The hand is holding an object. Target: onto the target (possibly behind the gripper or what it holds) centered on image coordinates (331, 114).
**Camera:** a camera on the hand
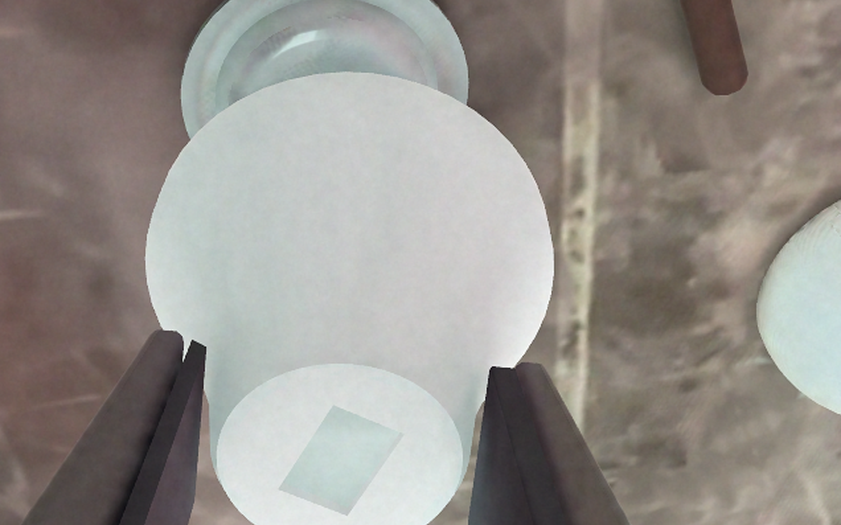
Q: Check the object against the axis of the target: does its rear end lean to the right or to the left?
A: Left
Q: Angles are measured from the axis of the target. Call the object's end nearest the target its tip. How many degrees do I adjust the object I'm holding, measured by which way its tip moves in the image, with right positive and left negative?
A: -8°
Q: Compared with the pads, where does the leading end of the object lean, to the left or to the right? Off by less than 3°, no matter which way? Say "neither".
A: neither
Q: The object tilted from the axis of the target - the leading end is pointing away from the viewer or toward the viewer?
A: Away
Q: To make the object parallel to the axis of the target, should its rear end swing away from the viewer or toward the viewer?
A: Away
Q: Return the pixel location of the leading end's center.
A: (353, 247)
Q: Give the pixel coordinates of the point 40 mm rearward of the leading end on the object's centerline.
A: (343, 422)
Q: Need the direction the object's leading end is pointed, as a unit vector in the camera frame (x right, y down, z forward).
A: [-0.05, -0.50, 0.87]
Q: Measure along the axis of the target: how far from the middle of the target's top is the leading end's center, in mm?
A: 37 mm
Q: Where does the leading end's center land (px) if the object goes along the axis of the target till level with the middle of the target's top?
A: (326, 118)
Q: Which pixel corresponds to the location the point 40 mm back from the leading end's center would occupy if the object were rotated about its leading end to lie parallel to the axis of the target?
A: (395, 447)
